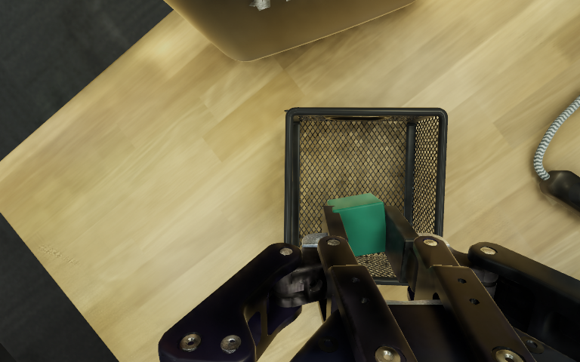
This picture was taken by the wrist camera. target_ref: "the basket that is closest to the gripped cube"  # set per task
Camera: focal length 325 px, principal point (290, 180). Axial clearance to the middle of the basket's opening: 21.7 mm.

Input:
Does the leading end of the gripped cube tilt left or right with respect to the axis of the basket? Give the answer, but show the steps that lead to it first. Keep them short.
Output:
Leading end at (351, 217)
20 mm back along its center line: (358, 228)
If it were straight, that would be at (356, 225)
The difference has a component of 2.3 px right
At about 1.99 px/mm, that's 2.3 / 1.99 = 1.2 mm
Its back end leans asin(1.2 / 20) = 3° that way, so its leading end points left
=> left
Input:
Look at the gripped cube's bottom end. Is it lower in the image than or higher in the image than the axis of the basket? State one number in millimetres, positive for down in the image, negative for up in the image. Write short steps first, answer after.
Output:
Leading end at (351, 217), basket at (363, 197)
Gap along the axis ≈ 21.7 mm
Pushed straight in, it lands at (347, 211)
Its miss has a component of 14.1 px down in the image
Scale that way ≈ 1.56 px/mm
Offset = 14.1 / 1.56 = 9.0 mm
=> 9.0
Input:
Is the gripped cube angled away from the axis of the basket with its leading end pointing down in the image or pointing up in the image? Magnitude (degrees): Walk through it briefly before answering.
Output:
Leading end at (351, 217)
20 mm back along its center line: (358, 228)
If it were straight, that would be at (356, 225)
The difference has a component of 3.3 px down in the image
At about 1.94 px/mm, that's 3.3 / 1.94 = 1.7 mm
Its back end leans asin(1.7 / 20) = 5° that way, so its leading end points up in the image
=> up, 5 deg
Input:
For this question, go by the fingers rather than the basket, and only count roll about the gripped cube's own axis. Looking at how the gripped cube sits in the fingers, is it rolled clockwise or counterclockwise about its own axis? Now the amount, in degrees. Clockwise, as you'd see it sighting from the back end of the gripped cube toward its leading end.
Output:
counterclockwise, 9 deg
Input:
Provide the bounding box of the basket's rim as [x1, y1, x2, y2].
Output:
[290, 114, 440, 280]
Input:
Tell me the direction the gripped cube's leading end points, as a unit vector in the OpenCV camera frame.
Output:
[0.01, -0.16, 0.99]
